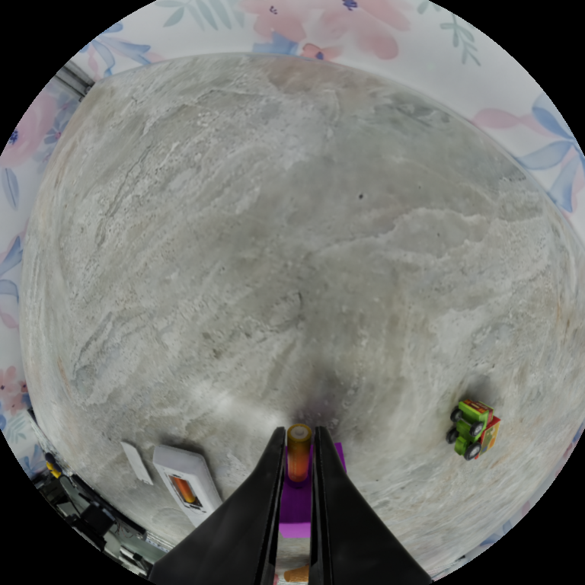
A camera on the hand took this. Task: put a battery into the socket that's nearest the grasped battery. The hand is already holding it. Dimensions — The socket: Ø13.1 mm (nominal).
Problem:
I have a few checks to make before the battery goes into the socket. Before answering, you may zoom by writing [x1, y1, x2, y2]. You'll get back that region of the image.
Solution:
[260, 420, 360, 520]
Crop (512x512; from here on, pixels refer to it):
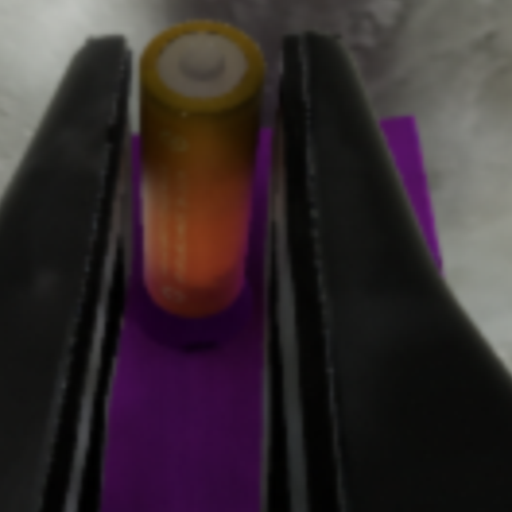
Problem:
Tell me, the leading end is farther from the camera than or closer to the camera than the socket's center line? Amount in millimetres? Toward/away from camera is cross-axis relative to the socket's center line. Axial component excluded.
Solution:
farther, 2.0 mm
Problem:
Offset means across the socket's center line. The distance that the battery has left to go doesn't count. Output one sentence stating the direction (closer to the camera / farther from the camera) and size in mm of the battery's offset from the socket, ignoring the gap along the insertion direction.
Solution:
The battery is 2.0 mm farther from the camera.
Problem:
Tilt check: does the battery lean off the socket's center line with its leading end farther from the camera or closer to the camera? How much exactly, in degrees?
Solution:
farther, 1°
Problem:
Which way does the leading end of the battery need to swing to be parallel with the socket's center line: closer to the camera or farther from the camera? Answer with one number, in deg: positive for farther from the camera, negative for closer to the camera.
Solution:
-1
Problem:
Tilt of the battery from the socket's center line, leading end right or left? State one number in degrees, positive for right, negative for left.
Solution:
-4
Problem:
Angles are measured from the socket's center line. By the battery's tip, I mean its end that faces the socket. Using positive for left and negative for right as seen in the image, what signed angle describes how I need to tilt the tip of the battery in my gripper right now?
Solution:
-4°
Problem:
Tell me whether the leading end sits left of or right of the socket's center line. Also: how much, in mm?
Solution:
right, 0.5 mm
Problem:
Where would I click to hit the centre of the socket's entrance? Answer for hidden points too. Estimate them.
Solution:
(192,302)
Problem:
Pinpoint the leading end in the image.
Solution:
(194,281)
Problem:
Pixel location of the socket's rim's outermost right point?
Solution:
(252,295)
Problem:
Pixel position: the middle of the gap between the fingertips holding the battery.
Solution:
(201,87)
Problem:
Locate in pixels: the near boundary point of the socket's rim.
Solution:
(198,351)
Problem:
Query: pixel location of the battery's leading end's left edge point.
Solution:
(145,284)
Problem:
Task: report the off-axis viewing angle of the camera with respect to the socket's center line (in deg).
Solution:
26°
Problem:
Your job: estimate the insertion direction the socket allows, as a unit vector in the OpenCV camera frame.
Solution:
[0.07, 0.96, 0.27]
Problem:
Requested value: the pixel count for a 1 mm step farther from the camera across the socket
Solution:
7.5
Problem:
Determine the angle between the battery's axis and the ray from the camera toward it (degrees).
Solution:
26°
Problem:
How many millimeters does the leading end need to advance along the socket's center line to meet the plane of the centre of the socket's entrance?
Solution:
1.6 mm
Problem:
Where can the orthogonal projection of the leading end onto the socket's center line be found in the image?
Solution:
(191,296)
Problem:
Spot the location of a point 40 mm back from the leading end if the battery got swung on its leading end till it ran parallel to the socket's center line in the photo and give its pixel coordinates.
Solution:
(170,77)
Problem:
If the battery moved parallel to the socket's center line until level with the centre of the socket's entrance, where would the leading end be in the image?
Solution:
(194,287)
